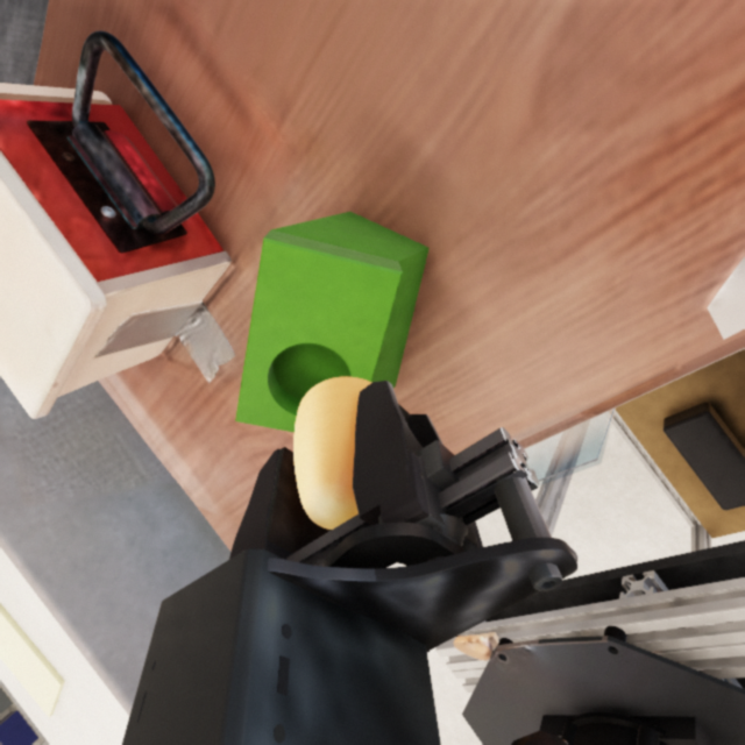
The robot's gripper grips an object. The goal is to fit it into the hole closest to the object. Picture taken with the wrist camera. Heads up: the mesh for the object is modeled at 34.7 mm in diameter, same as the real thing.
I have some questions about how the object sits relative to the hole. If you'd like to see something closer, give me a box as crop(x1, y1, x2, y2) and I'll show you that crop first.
crop(170, 240, 490, 560)
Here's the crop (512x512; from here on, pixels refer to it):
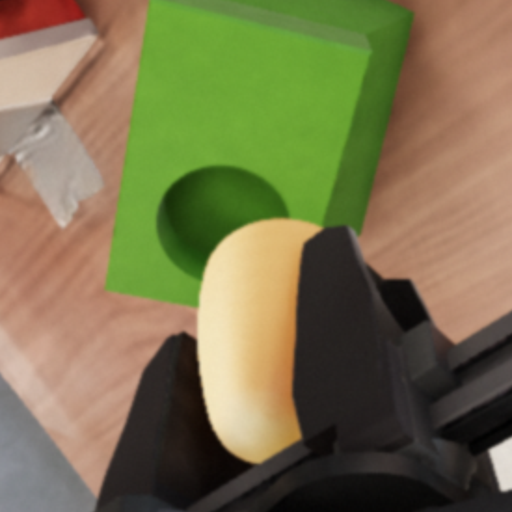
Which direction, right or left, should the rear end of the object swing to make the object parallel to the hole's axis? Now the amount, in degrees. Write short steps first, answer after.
Leading end at (287, 288)
30 mm back along its center line: (269, 385)
If it were straight, that would be at (287, 378)
The difference has a component of 16.5 px left
At about 5.73 px/mm, that's 16.5 / 5.73 = 2.9 mm
Its rear end leans asin(2.9 / 30) = 6° that way, so its leading end points right
Final answer: 6° right
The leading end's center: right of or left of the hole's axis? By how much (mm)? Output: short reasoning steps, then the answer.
Leading end at (287, 288), hole at (223, 227)
Gap along the axis ≈ 49.7 mm
Pushed straight in, it lands at (287, 192)
Its miss has a component of 60.4 px right
Scale that way ≈ 3.72 px/mm
Offset = 60.4 / 3.72 = 16.2 mm
Final answer: 16.2 mm right
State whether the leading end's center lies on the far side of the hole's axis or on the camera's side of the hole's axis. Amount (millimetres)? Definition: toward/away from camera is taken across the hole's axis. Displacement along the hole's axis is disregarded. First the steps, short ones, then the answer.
Leading end at (287, 288), hole at (223, 227)
Gap along the axis ≈ 49.7 mm
Pushed straight in, it lands at (287, 192)
Its miss has a component of 40.4 px towards the camera
Scale that way ≈ 3.35 px/mm
Offset = 40.4 / 3.35 = 12.1 mm
Final answer: 12.1 mm to the camera's side
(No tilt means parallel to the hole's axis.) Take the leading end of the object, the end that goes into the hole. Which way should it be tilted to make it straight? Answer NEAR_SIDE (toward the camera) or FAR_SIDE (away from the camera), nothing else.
FAR_SIDE
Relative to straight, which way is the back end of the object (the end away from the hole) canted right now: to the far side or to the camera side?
Far side
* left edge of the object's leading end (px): (204, 277)
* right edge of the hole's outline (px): (290, 232)
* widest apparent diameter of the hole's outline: 135 px
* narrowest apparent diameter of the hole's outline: 118 px
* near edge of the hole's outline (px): (228, 165)
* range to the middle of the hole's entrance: 21.1 cm
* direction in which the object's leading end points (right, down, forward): [0.06, -0.48, 0.88]
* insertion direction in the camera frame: [-0.04, -0.43, 0.90]
